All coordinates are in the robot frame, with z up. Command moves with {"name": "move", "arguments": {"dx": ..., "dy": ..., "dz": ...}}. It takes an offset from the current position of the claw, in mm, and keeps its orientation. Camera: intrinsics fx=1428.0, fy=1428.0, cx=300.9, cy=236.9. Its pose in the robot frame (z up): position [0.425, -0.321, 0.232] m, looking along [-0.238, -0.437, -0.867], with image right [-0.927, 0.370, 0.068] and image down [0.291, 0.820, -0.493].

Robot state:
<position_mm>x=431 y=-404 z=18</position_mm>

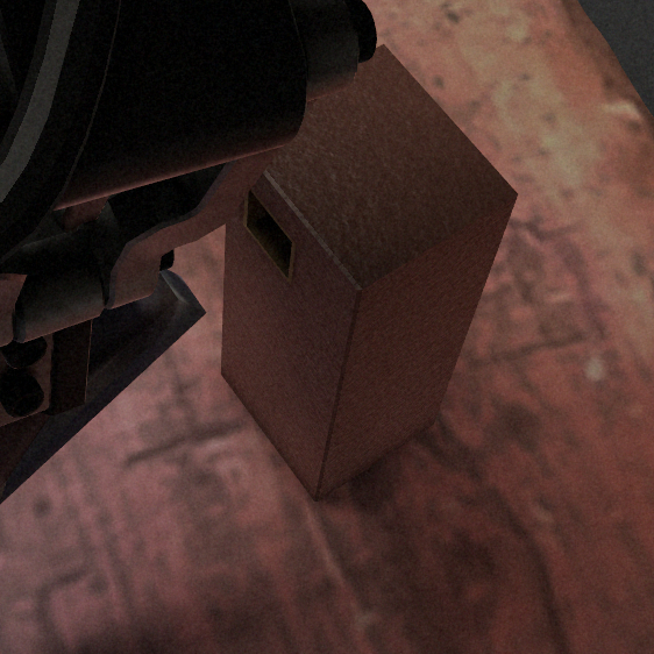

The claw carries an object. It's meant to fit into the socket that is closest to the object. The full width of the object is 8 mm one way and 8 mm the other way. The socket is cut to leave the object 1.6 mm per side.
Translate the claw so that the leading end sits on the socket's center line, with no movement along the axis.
{"name": "move", "arguments": {"dx": 0, "dy": 0, "dz": 0}}
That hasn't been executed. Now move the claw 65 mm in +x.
{"name": "move", "arguments": {"dx": 65, "dy": 0, "dz": 0}}
